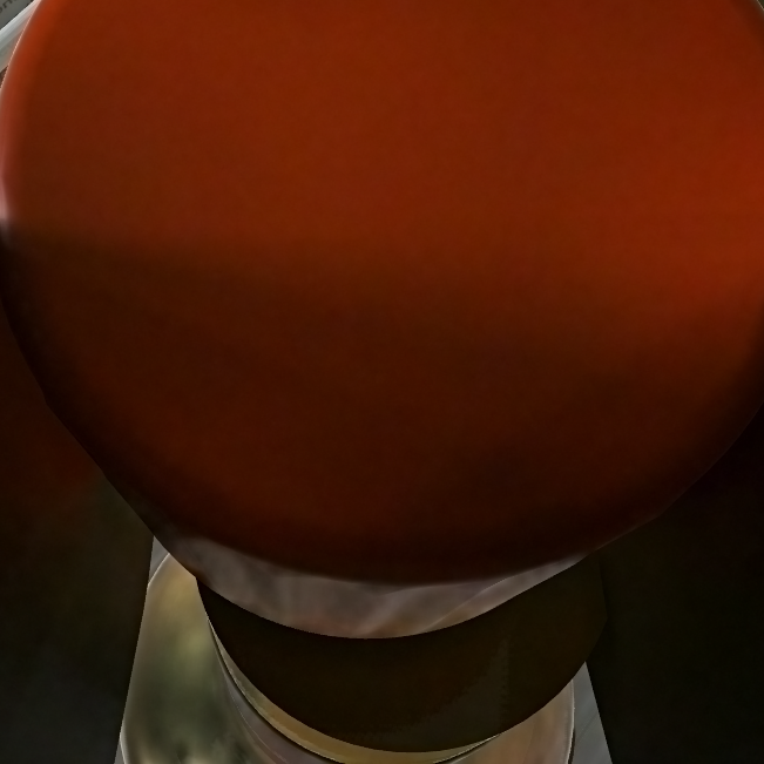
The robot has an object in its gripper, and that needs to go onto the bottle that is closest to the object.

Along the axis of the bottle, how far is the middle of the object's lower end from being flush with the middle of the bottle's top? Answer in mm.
Unclear from nearly end-on: roughly 3 to 14 mm. A look from the side would help.
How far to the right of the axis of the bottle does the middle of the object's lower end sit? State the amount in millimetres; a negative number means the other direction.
-3.3
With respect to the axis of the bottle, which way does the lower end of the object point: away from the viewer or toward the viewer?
away
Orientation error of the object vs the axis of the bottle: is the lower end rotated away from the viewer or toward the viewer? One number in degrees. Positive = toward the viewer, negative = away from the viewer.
-5
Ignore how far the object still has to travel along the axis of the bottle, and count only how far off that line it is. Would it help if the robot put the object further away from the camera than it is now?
No
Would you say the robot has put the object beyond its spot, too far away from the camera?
Yes
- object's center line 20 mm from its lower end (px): (400, 167)
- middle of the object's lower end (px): (364, 362)
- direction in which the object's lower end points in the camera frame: [0.00, 0.33, 0.94]
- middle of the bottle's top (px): (404, 522)
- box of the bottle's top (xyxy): [192, 323, 620, 751]
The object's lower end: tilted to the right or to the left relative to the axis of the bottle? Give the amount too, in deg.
left, 1 deg
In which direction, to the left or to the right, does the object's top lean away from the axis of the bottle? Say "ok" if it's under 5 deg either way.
ok
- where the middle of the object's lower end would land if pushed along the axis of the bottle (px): (358, 409)
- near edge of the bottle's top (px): (360, 748)
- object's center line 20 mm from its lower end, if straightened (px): (395, 115)
